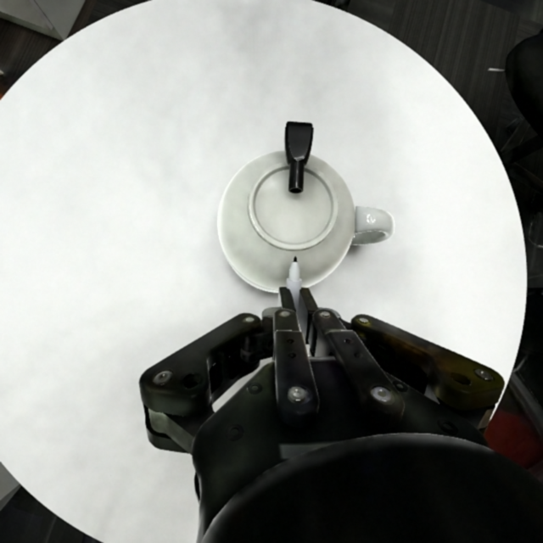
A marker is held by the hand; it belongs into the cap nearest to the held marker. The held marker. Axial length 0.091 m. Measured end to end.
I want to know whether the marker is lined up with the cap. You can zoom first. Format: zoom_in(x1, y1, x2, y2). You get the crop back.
zoom_in(200, 180, 370, 350)
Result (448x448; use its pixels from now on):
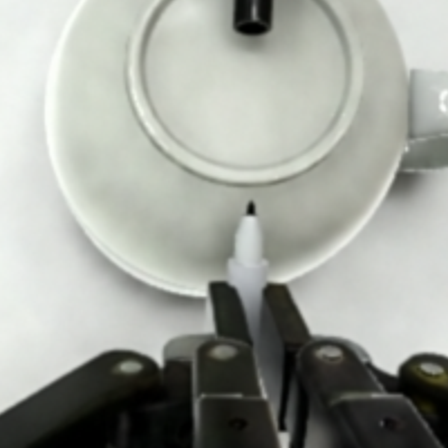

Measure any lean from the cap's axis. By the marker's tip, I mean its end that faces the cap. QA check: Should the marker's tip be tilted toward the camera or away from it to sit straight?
The tip should be tilted 19° away from the camera.

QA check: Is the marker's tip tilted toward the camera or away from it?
The tip is tilted 19° toward the camera.

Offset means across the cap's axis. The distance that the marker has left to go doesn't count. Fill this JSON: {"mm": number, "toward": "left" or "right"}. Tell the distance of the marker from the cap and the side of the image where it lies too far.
{"mm": 2.0, "toward": "right"}

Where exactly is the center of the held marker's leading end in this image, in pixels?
(251, 199)

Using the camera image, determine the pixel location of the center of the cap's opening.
(252, 28)

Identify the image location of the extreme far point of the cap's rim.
(251, 34)

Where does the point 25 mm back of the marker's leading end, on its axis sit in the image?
(246, 294)

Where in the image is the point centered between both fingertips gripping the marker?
(242, 315)

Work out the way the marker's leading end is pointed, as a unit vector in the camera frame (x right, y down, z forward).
[0.03, -0.97, -0.23]

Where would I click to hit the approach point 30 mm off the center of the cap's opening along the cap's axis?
(246, 143)

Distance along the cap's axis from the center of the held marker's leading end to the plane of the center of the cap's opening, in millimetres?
44.2 mm

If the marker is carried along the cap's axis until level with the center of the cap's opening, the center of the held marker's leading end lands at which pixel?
(259, 28)

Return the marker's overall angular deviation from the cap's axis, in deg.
19°

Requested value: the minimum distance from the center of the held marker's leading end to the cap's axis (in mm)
2.0 mm
